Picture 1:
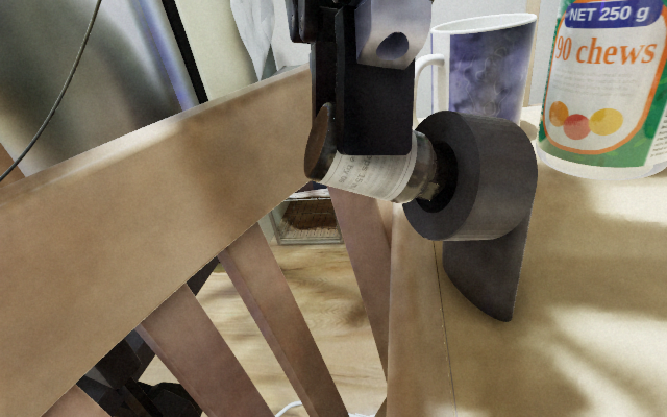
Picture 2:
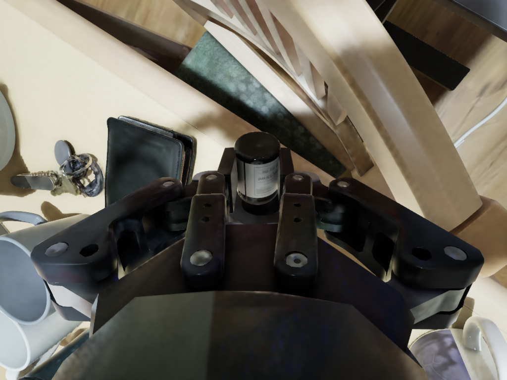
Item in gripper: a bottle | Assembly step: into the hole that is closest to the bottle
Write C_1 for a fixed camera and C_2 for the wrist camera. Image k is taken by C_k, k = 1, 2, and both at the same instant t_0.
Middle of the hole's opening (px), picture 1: (432,176)
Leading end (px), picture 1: (432,176)
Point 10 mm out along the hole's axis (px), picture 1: (410,175)
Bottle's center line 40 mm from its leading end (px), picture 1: (332,145)
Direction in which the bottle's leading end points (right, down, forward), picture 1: [0.92, 0.22, 0.33]
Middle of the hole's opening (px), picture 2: (262,202)
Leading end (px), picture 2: (257,199)
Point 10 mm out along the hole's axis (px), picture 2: (261,189)
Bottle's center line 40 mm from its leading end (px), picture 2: (257,152)
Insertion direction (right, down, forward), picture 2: [0.06, 0.83, 0.56]
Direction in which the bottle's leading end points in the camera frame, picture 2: [0.01, 0.70, 0.72]
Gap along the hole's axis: 2 mm
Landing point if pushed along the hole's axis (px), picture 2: (257,202)
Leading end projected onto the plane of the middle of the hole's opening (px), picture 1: (437,176)
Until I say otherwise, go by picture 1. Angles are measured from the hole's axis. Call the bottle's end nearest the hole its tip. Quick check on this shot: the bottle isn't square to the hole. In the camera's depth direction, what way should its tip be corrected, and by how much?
Away from the camera, 2°
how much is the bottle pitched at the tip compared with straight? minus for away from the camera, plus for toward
+2°
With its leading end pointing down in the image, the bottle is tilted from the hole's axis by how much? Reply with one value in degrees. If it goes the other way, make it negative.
12
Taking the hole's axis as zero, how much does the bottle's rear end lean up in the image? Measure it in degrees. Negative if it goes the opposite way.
12
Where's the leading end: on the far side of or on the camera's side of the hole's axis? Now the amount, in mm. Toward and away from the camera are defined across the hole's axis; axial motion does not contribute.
Camera's side, 3 mm
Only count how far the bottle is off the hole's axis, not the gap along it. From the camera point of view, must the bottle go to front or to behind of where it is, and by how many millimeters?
To behind, 3 mm
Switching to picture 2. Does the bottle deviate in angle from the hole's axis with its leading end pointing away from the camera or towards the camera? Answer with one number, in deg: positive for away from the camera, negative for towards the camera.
12
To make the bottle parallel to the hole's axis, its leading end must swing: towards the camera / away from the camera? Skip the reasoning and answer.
Towards
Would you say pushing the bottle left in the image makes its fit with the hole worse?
Yes
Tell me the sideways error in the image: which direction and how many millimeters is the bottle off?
Left, 3 mm
